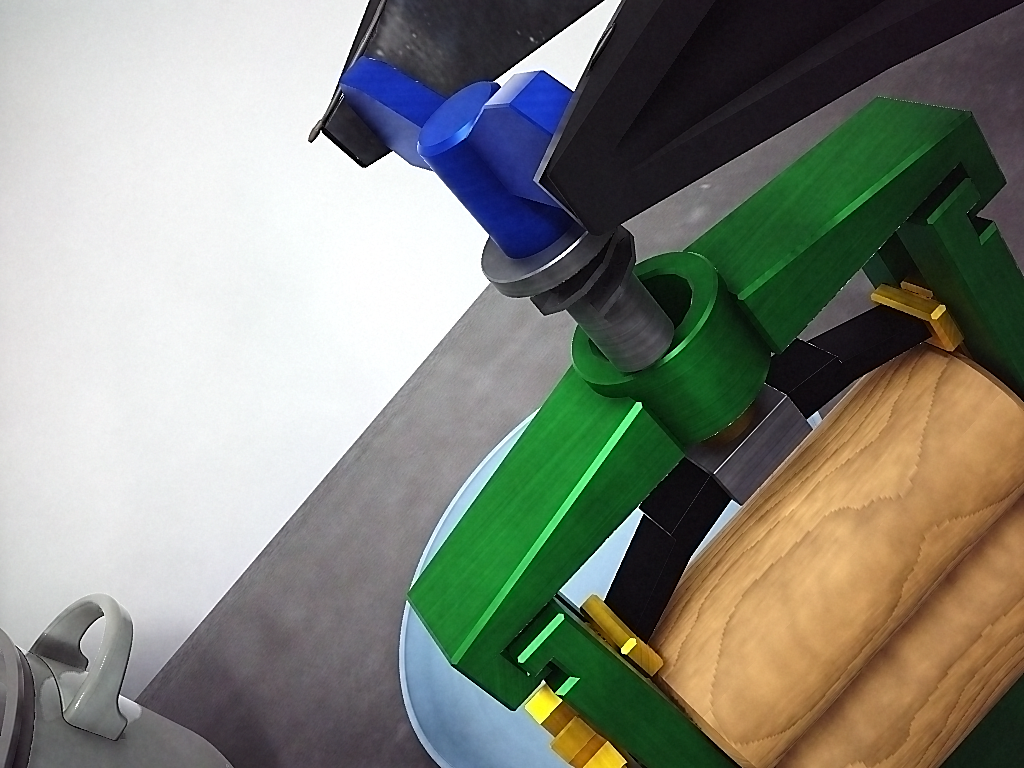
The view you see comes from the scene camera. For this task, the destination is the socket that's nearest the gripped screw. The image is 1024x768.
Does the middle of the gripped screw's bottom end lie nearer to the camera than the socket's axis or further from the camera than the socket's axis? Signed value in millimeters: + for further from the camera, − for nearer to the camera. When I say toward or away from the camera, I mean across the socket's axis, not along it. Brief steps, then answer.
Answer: Lower end at [647, 349], socket at [640, 314]
Gap along the axis ≈ 0.7 mm
Pushed straight in, it lands at [649, 352]
Its miss has a component of 34.9 px nearer to the camera
Scale that way ≈ 3.32 px/mm
Offset = 34.9 / 3.32 = 10.5 mm
So: -10.5
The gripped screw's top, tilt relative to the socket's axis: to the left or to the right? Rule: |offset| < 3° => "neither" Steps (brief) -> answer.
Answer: Lower end at [647, 349]
50 mm back along its center line: [464, 126]
If it were straight, that would be at [460, 130]
The difference has a component of 5.9 px to the right
At about 7.08 px/mm, that's 5.9 / 7.08 = 0.8 mm
Its top leans asin(0.8 / 50) = 1° that way, so its lower end points to the left
So: neither
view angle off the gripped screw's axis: 55°
